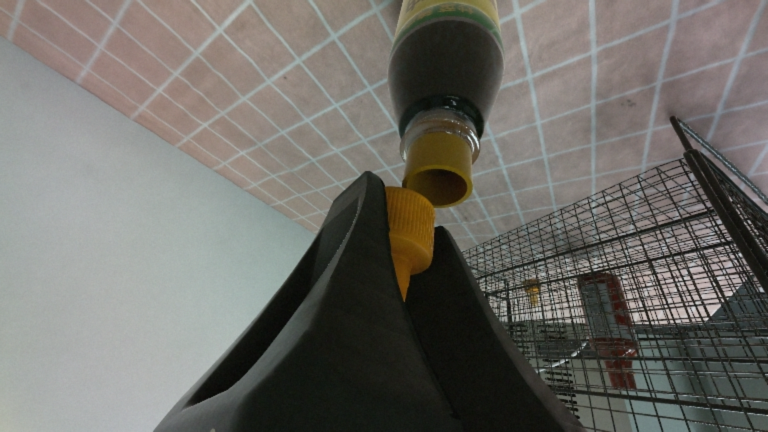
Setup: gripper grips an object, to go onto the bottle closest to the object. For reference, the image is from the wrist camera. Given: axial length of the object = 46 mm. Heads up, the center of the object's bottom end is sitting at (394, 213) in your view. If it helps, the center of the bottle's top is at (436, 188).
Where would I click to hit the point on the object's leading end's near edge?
(394, 185)

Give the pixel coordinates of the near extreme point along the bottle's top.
(441, 164)

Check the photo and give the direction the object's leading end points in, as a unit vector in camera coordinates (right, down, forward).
[0.13, -0.79, 0.60]

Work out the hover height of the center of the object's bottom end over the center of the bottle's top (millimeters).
6 mm

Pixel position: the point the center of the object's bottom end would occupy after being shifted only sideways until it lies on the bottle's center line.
(435, 203)

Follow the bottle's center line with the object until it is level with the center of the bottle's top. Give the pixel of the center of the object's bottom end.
(396, 199)

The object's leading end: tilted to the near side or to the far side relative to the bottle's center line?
Far side

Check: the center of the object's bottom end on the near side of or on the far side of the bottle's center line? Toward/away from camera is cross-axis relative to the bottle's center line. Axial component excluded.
Far side
